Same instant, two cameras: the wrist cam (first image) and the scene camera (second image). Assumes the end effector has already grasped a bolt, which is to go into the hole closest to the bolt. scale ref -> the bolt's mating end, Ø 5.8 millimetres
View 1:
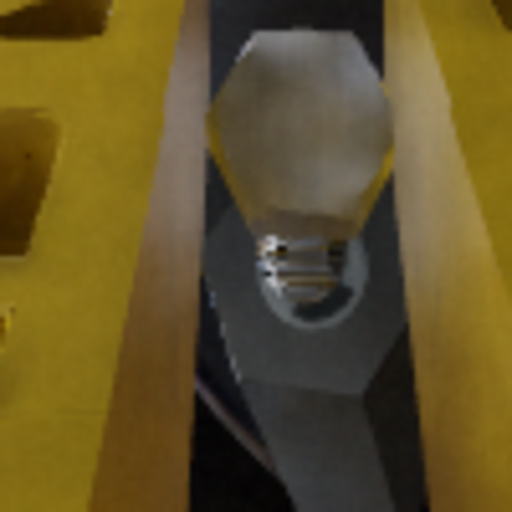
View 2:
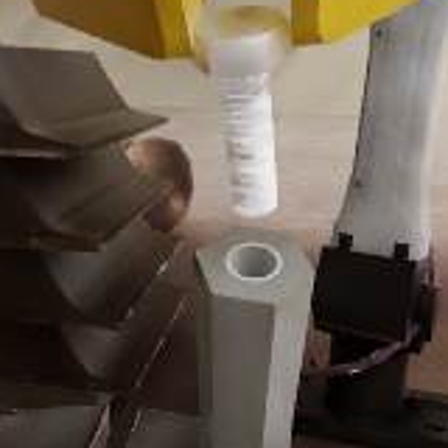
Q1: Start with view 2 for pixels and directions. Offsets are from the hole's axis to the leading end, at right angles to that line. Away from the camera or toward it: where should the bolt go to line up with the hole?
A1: Toward it
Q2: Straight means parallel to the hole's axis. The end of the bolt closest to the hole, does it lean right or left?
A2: It leans right.
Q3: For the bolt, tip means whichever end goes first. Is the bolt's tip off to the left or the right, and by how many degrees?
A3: The right, 7°
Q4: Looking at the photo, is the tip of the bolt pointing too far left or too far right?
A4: It's pointing too far right.
